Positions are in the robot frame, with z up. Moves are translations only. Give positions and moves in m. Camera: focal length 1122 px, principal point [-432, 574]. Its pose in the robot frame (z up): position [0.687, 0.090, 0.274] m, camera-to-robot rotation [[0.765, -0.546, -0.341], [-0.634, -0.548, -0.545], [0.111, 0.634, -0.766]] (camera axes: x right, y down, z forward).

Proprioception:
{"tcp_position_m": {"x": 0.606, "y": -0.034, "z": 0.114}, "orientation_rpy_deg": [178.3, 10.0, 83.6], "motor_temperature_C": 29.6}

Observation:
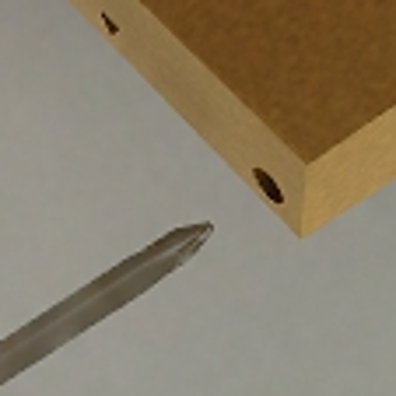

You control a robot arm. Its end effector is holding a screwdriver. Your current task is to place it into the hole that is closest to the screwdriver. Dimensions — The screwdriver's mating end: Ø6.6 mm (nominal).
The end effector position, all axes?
{"x": 0.606, "y": -0.034, "z": 0.114}
